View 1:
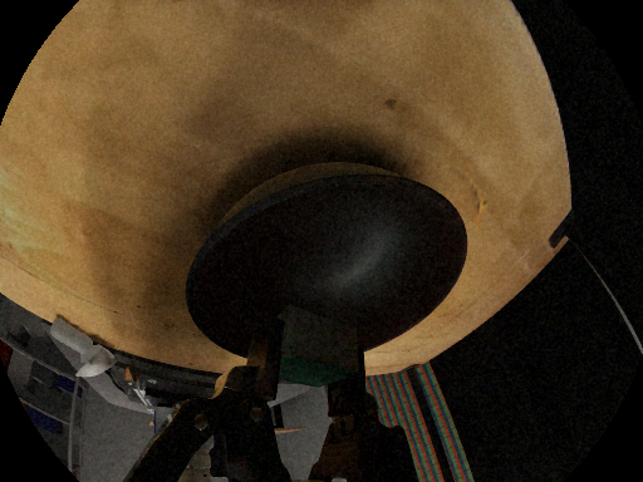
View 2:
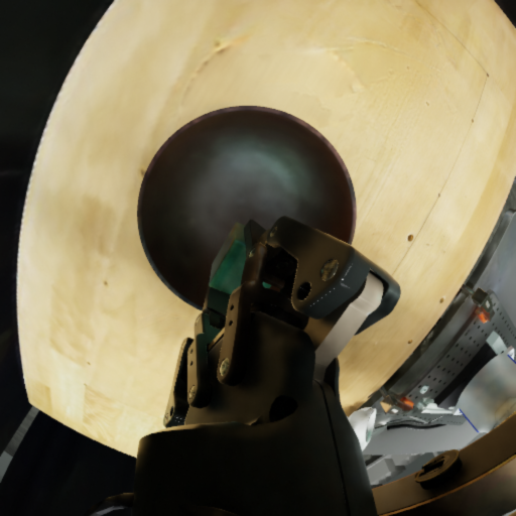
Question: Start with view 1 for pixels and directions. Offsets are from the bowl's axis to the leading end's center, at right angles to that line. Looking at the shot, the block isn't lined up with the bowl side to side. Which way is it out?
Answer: Left
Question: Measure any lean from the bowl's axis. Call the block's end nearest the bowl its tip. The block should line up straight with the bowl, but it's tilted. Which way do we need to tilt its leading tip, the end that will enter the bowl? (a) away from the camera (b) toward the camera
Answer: b
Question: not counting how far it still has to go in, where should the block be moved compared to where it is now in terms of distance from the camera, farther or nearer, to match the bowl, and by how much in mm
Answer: farther, 5.5 mm
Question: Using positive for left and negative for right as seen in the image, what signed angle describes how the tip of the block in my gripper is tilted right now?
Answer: -14°
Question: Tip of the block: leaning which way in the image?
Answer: Right
